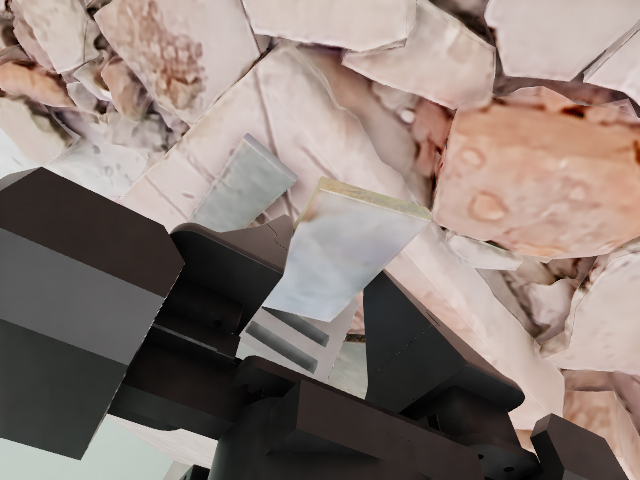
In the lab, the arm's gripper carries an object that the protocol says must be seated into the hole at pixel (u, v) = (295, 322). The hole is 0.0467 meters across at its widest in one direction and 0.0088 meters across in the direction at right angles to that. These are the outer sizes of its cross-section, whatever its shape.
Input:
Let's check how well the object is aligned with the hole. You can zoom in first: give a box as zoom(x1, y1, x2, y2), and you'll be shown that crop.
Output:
zoom(200, 130, 440, 370)
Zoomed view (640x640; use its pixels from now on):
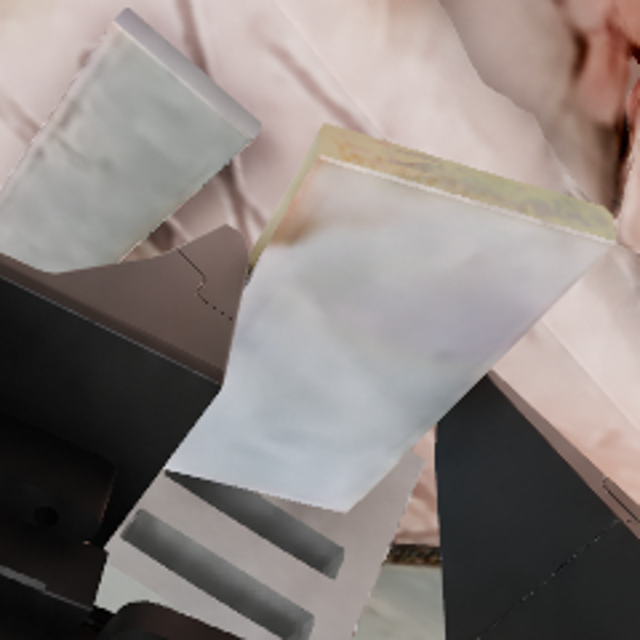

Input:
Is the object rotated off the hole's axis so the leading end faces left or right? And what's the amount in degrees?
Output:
1° right

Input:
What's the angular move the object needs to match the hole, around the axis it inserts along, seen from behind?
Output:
20 degrees clockwise

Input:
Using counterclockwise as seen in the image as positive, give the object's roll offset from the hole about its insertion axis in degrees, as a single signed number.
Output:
20

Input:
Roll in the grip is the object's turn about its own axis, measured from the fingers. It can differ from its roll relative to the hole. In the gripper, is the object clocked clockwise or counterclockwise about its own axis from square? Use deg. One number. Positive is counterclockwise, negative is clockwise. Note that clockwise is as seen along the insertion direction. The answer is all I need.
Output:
8

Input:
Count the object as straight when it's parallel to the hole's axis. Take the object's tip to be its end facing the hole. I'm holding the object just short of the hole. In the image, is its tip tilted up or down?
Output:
Up

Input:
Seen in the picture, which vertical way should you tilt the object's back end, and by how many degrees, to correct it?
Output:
Up, 2°

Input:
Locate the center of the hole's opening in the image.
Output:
(255, 512)

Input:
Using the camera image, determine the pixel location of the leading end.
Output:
(249, 475)

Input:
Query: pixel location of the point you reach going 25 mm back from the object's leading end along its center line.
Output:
(287, 423)

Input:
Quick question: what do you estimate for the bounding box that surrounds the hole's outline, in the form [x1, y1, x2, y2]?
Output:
[160, 445, 348, 582]

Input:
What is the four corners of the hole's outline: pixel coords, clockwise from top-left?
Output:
(178, 445), (348, 550), (334, 582), (160, 473)

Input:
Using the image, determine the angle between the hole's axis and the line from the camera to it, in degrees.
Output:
30

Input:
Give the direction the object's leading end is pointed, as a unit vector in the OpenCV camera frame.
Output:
[-0.35, 0.54, 0.77]

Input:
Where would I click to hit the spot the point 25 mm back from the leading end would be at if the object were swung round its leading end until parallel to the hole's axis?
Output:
(290, 421)

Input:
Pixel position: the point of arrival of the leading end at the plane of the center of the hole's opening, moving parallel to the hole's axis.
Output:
(221, 511)
